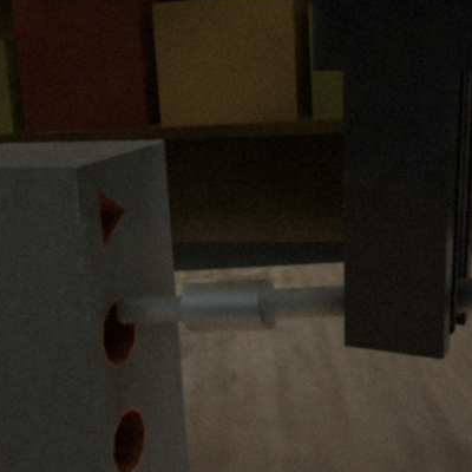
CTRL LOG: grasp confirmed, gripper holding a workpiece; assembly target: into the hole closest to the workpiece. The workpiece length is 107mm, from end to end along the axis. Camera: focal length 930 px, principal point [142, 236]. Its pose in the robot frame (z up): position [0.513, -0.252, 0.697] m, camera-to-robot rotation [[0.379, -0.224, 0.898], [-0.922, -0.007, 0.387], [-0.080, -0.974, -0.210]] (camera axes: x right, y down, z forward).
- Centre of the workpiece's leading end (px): [122, 311]
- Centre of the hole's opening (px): [119, 332]
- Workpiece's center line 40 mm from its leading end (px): [321, 302]
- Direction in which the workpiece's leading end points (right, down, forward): [-0.86, 0.08, 0.51]
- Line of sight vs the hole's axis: 61 degrees
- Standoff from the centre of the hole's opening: 1.1 mm
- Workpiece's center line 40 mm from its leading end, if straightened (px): [325, 326]
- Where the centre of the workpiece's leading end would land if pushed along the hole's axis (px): [118, 310]
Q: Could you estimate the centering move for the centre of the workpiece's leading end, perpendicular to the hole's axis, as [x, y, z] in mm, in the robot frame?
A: [-0.1, 0.0, -4.2]
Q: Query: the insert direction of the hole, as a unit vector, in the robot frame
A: [0.09, 1.00, 0.00]
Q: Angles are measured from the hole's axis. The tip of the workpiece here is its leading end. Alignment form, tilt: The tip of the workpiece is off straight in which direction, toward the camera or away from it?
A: The tip is off straight by 3° away from the camera.
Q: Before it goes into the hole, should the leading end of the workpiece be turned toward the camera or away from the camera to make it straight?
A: toward
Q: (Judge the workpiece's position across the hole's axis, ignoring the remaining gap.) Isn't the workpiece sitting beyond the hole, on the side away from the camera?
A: No
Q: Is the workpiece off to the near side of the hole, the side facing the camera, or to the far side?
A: near
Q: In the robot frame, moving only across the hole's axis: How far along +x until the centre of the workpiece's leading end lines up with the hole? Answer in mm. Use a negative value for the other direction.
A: -0.1
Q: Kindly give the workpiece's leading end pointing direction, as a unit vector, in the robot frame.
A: [0.11, 0.99, -0.12]
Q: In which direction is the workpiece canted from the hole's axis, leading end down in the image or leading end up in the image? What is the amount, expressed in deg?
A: Down, 6 degrees
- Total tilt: 7 degrees
